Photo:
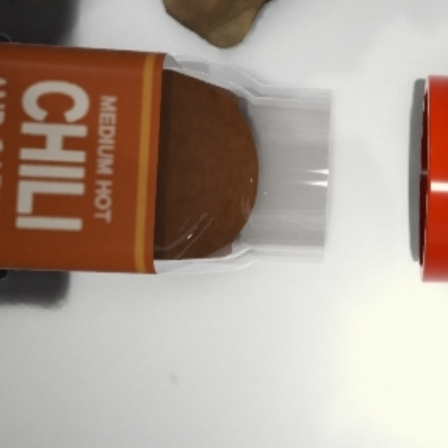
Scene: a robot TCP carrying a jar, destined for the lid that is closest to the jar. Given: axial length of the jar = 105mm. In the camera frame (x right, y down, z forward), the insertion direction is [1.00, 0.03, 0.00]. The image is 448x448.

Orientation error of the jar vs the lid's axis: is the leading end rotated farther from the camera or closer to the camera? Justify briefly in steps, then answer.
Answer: If it were straight, the jar would be seen about 96° from end-on
It's seen about 91° from end-on
Its tail end leans 96 - 91 = 5° closer to the camera, so its leading end points farther from the camera
=> Farther

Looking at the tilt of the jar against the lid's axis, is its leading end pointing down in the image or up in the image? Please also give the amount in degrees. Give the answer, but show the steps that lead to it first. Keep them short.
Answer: Leading end at (329, 177)
50 mm back along its center line: (90, 165)
If it were straight, that would be at (100, 171)
The difference has a component of 5.0 px up in the image
At about 4.67 px/mm, that's 5.0 / 4.67 = 1.1 mm
Its tail end leans asin(1.1 / 50) = 1° that way, so its leading end points down in the image
=> Down, 1°
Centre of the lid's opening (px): (424, 179)
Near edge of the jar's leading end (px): (328, 177)
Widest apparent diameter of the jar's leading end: 174 px
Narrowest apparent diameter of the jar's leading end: 2 px
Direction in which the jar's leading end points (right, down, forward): [0.99, 0.04, 0.10]
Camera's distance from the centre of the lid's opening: 14.4 cm
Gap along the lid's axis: 20.7 mm
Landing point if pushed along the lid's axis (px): (424, 179)
